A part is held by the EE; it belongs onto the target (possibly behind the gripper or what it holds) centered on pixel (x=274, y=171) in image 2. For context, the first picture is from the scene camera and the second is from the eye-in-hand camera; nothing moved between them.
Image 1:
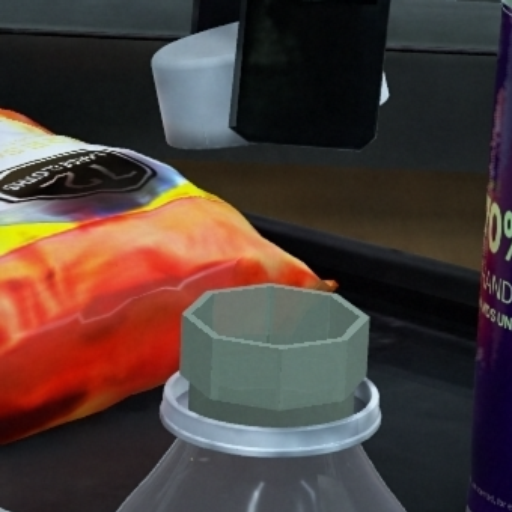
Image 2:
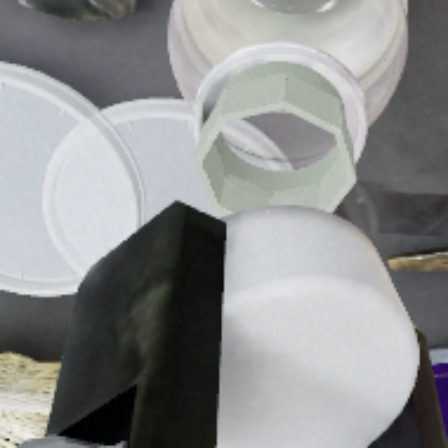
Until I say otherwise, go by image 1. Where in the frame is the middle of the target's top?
(276, 314)

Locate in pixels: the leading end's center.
(278, 119)

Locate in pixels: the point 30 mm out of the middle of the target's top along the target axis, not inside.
(284, 130)

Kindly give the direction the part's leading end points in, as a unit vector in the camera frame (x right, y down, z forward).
[0.20, 0.95, 0.25]

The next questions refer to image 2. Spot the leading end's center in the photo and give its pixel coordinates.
(262, 309)

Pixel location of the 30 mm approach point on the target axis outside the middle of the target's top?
(262, 306)

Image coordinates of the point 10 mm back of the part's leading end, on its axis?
(279, 371)

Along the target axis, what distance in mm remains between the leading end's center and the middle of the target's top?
32.1 mm

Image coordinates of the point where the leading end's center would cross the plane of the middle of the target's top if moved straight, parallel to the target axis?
(275, 163)

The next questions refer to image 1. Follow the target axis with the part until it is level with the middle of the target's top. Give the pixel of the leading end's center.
(269, 317)

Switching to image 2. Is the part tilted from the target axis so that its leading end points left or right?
Left

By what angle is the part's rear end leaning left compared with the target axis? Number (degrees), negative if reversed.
-16

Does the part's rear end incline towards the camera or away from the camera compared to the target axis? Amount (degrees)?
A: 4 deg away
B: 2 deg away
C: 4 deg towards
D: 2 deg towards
C

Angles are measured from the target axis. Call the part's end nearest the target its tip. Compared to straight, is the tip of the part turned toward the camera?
No

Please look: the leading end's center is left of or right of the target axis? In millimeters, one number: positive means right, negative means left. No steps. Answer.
0.0

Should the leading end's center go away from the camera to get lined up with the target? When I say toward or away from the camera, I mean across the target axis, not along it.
Yes
